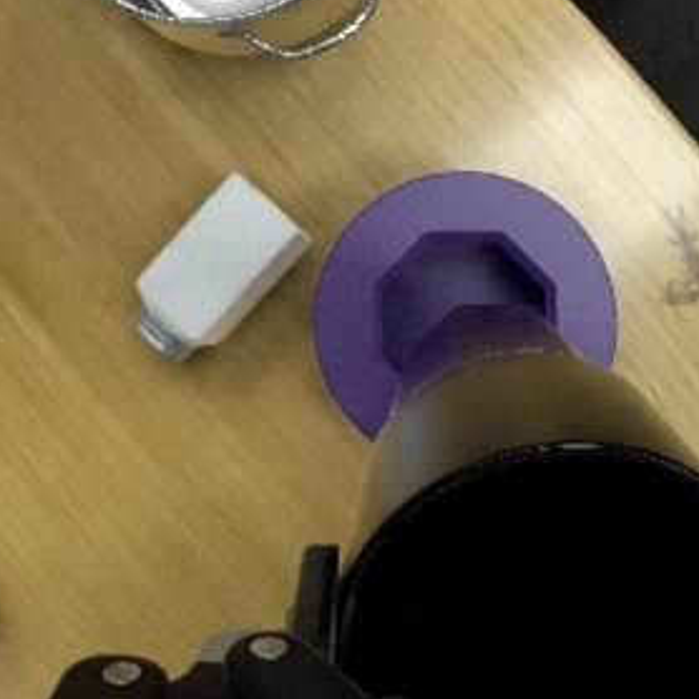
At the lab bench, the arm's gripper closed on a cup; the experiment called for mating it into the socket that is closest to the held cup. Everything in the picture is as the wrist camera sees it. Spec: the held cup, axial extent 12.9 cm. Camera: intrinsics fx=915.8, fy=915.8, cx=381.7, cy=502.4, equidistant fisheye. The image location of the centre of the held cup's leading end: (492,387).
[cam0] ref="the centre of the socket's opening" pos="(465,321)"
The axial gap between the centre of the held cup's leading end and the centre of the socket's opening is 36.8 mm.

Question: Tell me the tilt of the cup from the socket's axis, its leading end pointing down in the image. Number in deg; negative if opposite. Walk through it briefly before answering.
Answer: Leading end at (492,387)
50 mm back along its center line: (511,458)
If it were straight, that would be at (501,398)
The difference has a component of 60.5 px down in the image
At about 4.21 px/mm, that's 60.5 / 4.21 = 14.4 mm
Its rear end leans asin(14.4 / 50) = 17° that way, so its leading end points up in the image
Answer: -17
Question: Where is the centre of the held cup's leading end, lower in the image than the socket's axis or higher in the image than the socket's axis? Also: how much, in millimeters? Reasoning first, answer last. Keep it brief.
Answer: Leading end at (492,387), socket at (465,321)
Gap along the axis ≈ 36.8 mm
Pushed straight in, it lands at (487,381)
Its miss has a component of 59.7 px down in the image
Scale that way ≈ 3.04 px/mm
Offset = 59.7 / 3.04 = 19.6 mm
Answer: 19.6 mm lower
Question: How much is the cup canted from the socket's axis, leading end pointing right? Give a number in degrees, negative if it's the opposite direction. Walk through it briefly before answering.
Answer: Leading end at (492,387)
50 mm back along its center line: (511,458)
If it were straight, that would be at (501,398)
The difference has a component of 10.7 px right
At about 4.22 px/mm, that's 10.7 / 4.22 = 2.5 mm
Its rear end leans asin(2.5 / 50) = 3° that way, so its leading end points left
Answer: -3
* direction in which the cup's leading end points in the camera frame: [0.02, -0.45, 0.89]
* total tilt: 17 degrees
